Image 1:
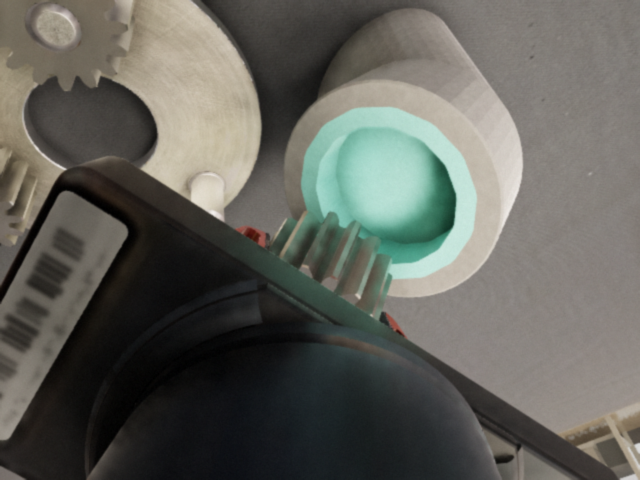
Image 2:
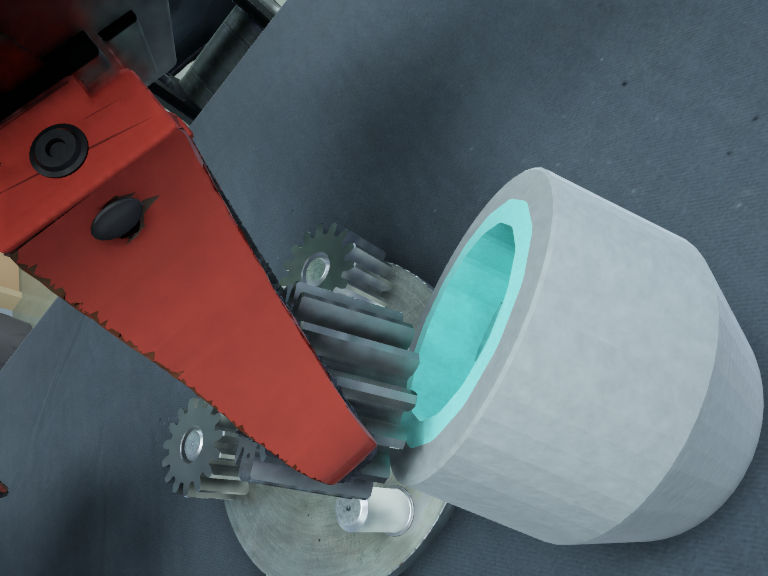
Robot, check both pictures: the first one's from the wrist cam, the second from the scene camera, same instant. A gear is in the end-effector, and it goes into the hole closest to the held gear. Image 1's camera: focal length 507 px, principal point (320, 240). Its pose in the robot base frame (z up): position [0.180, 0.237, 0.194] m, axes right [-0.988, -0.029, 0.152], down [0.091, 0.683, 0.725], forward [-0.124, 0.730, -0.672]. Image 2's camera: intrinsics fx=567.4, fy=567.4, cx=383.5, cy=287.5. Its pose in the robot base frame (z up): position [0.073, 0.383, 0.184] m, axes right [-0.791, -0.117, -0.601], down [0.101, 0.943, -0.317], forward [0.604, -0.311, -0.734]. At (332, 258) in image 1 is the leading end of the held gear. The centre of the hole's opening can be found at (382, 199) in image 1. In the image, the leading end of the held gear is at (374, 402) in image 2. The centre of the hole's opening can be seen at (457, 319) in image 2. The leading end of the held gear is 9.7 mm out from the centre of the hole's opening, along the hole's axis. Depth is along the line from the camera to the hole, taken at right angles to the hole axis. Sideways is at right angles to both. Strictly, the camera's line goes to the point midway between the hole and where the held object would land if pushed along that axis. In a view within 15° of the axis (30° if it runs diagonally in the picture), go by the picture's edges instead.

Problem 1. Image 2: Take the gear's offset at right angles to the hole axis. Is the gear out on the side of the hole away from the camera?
Yes

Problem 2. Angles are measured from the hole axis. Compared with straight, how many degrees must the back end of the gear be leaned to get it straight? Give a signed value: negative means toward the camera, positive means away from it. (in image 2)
+13°

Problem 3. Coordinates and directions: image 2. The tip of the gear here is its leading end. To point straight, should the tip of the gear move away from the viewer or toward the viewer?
toward

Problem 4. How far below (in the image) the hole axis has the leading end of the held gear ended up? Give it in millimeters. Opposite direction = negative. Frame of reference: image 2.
24.7

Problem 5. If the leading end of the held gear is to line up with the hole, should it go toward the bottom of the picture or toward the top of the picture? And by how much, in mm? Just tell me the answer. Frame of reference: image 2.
up, 24.7 mm
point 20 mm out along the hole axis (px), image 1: (356, 225)
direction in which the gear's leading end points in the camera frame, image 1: [0.32, -0.65, 0.69]
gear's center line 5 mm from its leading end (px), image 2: (353, 397)
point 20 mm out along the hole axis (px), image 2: (378, 283)
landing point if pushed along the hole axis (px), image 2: (412, 418)
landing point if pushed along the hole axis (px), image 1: (344, 245)

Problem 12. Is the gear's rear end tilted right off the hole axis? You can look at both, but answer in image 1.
yes

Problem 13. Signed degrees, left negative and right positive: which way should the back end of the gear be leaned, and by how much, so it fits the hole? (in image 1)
-14°
